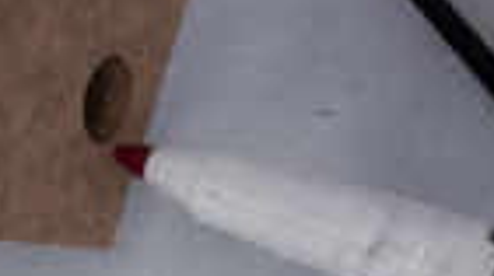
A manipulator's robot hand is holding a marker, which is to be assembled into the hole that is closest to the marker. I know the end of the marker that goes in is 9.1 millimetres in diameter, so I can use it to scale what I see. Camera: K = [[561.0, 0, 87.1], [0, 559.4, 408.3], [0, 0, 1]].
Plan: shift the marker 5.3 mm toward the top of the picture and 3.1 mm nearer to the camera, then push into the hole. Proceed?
Yes. It's already straight, so go ahead.
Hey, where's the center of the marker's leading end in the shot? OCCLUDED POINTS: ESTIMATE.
(115, 152)
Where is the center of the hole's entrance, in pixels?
(108, 101)
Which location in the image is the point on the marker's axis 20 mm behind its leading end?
(252, 199)
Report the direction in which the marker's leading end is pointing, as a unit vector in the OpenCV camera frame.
[-0.76, -0.47, 0.44]
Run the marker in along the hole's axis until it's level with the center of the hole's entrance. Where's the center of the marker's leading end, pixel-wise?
(110, 150)
